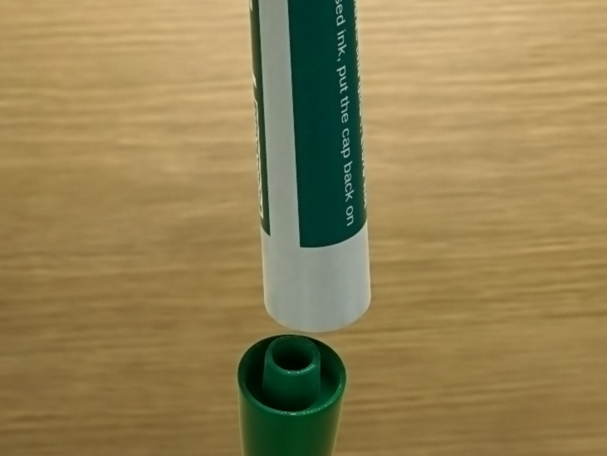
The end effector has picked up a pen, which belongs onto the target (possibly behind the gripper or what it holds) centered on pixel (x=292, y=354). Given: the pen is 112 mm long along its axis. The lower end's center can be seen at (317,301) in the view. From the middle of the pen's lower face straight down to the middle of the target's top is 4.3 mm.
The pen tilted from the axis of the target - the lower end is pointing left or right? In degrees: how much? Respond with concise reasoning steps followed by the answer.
Lower end at (317,301)
50 mm back along its center line: (305,53)
If it were straight, that would be at (330,89)
The difference has a component of 27.2 px left
At about 6.23 px/mm, that's 27.2 / 6.23 = 4.4 mm
Its upper end leans asin(4.4 / 50) = 5° that way, so its lower end points right
So: Right, 5°

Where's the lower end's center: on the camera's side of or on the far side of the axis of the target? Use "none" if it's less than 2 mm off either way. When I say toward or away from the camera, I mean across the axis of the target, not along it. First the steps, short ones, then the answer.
Lower end at (317,301), target at (292,354)
Gap along the axis ≈ 4.3 mm
Pushed straight on, it lands at (316,318)
Its miss has a component of 36.9 px away from the camera
Scale that way ≈ 4.35 px/mm
Offset = 36.9 / 4.35 = 8.5 mm
So: Far side

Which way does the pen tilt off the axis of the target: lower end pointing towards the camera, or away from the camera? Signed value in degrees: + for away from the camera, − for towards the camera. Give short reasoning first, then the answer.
Lower end at (317,301)
50 mm back along its center line: (305,53)
If it were straight, that would be at (330,89)
The difference has a component of 39.1 px away from the camera
At about 4.25 px/mm, that's 39.1 / 4.25 = 9.2 mm
Its upper end leans asin(9.2 / 50) = 11° that way, so its lower end points towards the camera
So: -11

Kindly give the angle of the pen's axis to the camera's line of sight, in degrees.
53°

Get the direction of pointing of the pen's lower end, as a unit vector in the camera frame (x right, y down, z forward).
[0.02, 0.83, 0.56]

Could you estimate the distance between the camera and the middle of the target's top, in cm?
50.3 cm

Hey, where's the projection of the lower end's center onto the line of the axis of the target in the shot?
(293,337)
